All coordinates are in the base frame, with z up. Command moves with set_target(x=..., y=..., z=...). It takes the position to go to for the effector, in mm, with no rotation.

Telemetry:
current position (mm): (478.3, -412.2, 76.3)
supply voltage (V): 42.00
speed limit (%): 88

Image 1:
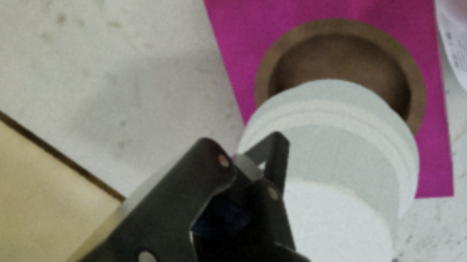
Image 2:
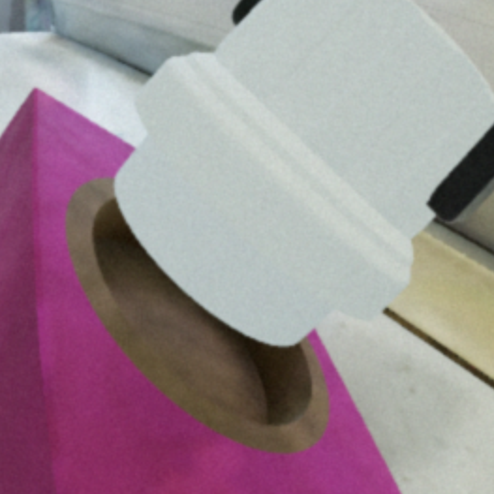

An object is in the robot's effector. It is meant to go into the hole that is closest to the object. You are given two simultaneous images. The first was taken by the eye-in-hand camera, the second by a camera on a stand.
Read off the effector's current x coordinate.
478.3 mm
